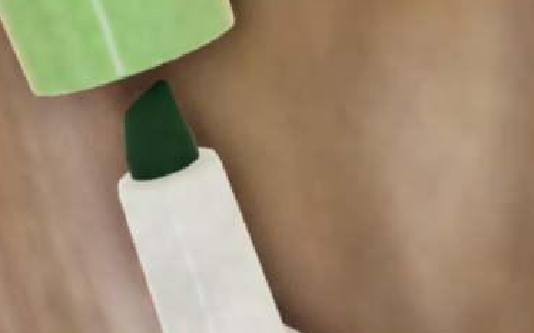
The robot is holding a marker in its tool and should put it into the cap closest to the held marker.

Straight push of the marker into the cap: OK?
Yes. It's lined up and straight, so guide it straight in.
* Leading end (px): (146, 82)
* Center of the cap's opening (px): (134, 56)
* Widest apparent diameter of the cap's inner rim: 184 px
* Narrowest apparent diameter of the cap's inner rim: 26 px
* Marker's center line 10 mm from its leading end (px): (189, 206)
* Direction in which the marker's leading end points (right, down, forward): [-0.31, -0.92, -0.24]
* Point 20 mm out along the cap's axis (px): (220, 290)
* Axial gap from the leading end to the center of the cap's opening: 0.18 cm
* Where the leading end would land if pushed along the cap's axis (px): (137, 58)
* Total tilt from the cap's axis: 1 degree
